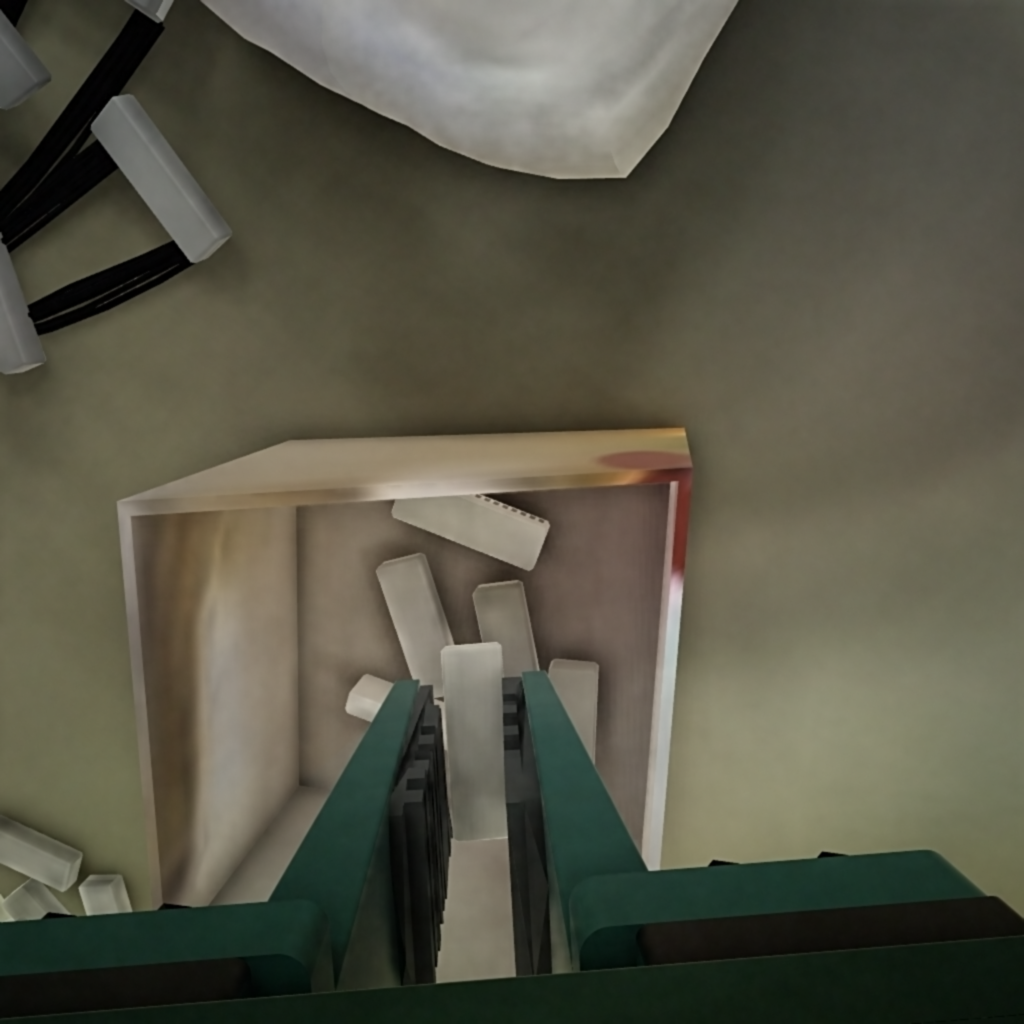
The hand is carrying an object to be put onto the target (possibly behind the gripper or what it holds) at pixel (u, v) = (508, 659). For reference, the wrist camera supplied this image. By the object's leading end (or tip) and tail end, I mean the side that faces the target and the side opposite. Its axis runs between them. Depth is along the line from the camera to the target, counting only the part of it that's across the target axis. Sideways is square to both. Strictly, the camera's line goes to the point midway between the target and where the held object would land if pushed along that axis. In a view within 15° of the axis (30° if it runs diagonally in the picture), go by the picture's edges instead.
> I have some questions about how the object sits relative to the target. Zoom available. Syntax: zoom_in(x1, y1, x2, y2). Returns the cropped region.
zoom_in(290, 380, 730, 820)
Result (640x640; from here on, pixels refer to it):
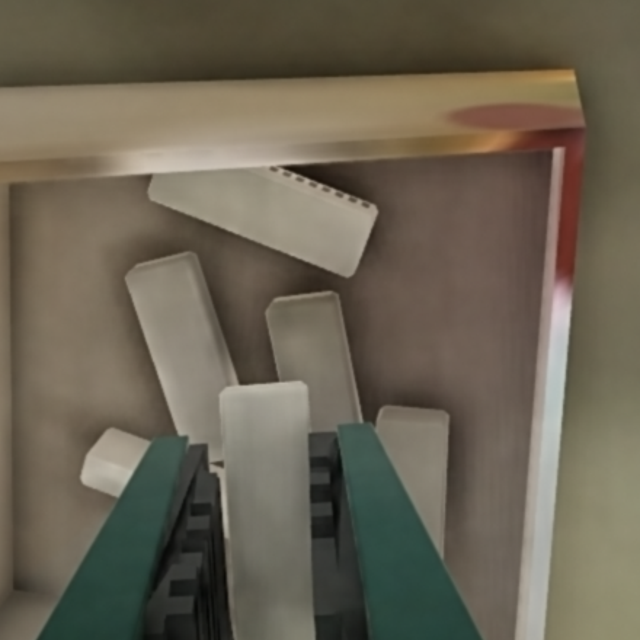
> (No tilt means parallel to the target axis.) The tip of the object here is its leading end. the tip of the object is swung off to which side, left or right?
left
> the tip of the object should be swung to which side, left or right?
right
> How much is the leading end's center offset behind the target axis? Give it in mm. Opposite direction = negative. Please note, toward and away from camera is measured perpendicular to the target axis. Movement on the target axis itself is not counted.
-1.2
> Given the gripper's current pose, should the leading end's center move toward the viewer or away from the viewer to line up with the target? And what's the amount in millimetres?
1.2 mm away
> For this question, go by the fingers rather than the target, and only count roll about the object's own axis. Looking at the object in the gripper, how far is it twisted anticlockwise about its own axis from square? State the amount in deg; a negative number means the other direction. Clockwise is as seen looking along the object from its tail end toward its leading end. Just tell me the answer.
+1
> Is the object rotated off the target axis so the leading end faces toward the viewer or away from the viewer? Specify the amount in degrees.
24° away
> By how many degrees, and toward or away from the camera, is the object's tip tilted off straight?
24 degrees, away from the camera.
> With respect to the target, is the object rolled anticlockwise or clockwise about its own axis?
Clockwise
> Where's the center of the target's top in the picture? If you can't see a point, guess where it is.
(317, 407)
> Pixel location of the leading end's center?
(274, 518)
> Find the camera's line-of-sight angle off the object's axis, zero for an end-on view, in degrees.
9
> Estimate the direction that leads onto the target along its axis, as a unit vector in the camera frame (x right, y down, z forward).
[0.17, -0.24, 0.95]
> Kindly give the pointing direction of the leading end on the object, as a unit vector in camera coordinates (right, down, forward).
[-0.01, 0.12, 0.99]
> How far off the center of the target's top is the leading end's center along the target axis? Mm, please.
34.2 mm
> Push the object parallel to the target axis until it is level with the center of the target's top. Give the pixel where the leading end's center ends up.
(323, 401)
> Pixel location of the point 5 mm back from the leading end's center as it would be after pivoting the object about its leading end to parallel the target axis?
(264, 540)
